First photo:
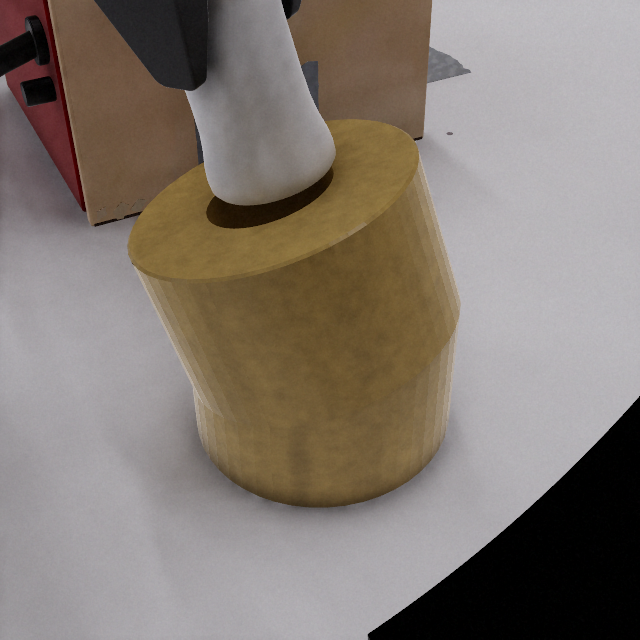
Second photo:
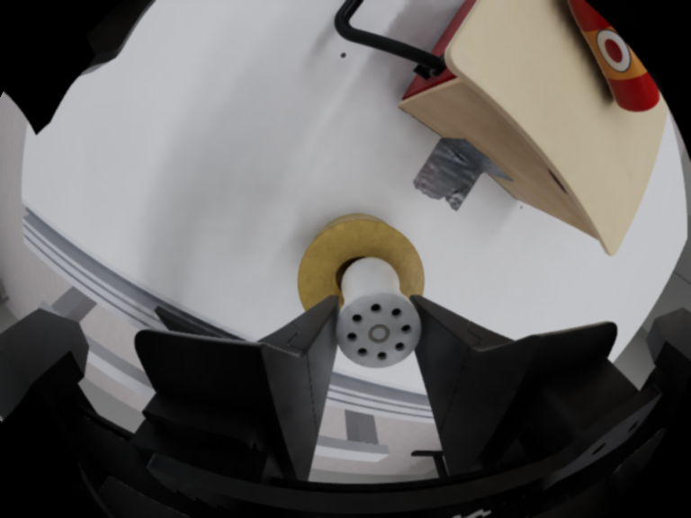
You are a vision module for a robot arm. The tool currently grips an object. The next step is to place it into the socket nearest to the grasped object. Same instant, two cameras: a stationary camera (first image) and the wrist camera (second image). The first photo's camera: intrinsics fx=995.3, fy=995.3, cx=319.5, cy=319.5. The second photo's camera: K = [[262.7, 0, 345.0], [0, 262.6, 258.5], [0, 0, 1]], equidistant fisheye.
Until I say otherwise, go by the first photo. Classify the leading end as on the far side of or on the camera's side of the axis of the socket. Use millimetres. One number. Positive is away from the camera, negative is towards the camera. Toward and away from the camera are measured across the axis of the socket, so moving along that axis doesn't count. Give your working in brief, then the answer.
The first photo: leading end at (274, 172), socket at (269, 191)
The second photo: leading end at (370, 284), socket at (361, 284)
Let g be the gap along the axis, d the offset away from the first photo's camera, and s the offset to the right in the first photo
s ≈ 2.7 mm
In the first photo it looks 3.7 mm out along the axis: 0.91 g + 0.41 d = 3.7
In the second photo it looks 4.5 mm across the axis (right is positive): 0.8 d + 0.6 s = 4.5
Solving: g = 2.4 mm, d = 3.6 mm
=> 3.6
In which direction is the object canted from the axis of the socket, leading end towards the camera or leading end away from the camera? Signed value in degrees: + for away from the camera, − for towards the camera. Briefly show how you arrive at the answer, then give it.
If it were straight, the object would be seen about 67° from end-on
It's seen about 64° from end-on
Its tail end leans 67 - 64 = 3° towards the camera, so its leading end points away from the camera
=> 3
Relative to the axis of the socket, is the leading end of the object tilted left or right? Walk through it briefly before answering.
Leading end at (274, 172)
30 mm back along its center line: (234, 52)
If it were straight, that would be at (229, 52)
The difference has a component of 4.6 px right
At about 4.63 px/mm, that's 4.6 / 4.63 = 1.0 mm
Its tail end leans asin(1.0 / 30) = 2° that way, so its leading end points left
=> Left
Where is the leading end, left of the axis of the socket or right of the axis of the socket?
Right
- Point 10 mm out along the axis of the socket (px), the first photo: (254, 153)
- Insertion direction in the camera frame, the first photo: [0.30, 0.79, 0.53]
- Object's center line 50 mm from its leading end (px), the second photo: (377, 326)
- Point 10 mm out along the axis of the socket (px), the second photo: (362, 289)
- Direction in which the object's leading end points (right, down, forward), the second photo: [0.03, -0.21, 0.98]
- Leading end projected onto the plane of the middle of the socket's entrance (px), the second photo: (369, 283)
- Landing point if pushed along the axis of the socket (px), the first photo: (277, 181)
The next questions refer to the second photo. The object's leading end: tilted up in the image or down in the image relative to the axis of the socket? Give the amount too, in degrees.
Up, 3 degrees
